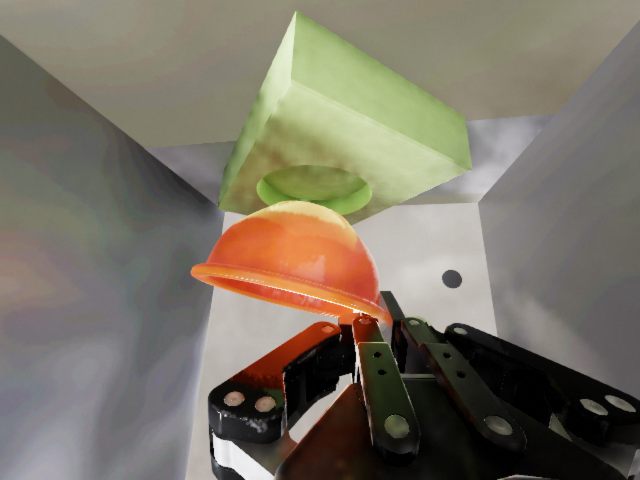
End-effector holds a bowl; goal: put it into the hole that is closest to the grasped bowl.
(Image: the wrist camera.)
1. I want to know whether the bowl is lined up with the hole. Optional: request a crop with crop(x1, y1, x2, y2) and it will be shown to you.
crop(150, 50, 430, 330)
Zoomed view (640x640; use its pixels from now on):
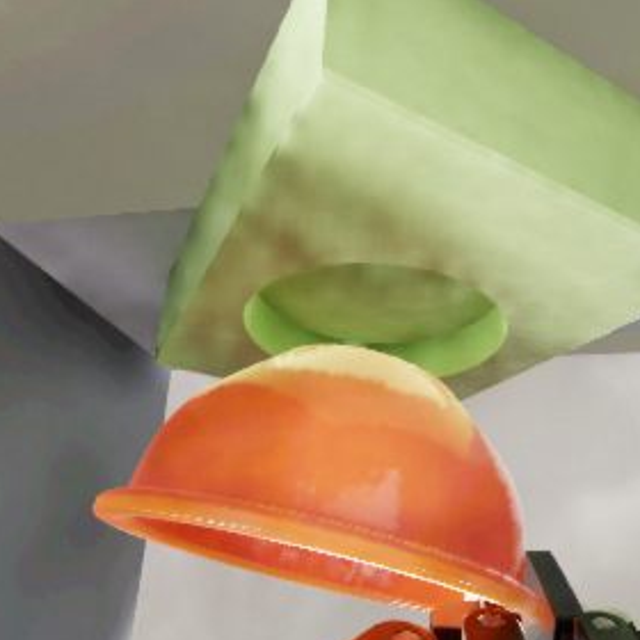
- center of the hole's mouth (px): (375, 334)
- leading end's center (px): (367, 387)
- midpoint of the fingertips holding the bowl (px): (504, 585)
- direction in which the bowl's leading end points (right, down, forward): [0.22, -0.92, 0.32]
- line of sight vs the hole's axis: 64°

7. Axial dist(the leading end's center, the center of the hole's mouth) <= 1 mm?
no
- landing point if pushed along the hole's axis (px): (371, 310)
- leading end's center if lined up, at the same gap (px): (372, 406)

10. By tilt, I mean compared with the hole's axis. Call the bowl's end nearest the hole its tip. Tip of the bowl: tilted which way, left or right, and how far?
11° to the right

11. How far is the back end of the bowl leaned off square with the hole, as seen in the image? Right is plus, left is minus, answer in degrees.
-11°

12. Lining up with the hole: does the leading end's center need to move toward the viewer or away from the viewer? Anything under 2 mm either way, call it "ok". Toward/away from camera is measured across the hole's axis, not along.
away

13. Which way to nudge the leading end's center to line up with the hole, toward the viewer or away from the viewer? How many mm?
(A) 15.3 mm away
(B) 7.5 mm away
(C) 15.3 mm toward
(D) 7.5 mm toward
A

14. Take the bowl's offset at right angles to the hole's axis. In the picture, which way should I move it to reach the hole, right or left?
right

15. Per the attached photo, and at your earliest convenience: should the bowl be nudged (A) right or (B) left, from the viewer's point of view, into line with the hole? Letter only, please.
A
